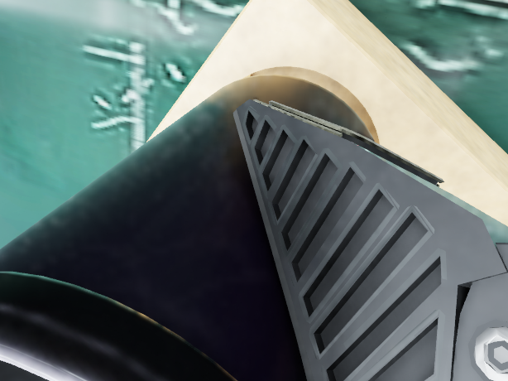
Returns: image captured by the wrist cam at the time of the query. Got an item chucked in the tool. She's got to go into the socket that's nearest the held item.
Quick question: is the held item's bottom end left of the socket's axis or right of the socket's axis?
right

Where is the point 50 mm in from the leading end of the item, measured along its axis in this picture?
[212, 278]

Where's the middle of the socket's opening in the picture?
[289, 155]

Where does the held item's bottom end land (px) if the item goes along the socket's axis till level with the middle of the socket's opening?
[299, 141]

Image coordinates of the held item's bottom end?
[278, 174]

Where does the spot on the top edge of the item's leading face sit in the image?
[280, 73]

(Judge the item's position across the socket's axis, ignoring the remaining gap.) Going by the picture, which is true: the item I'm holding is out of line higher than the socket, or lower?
higher

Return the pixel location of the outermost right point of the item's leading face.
[382, 190]
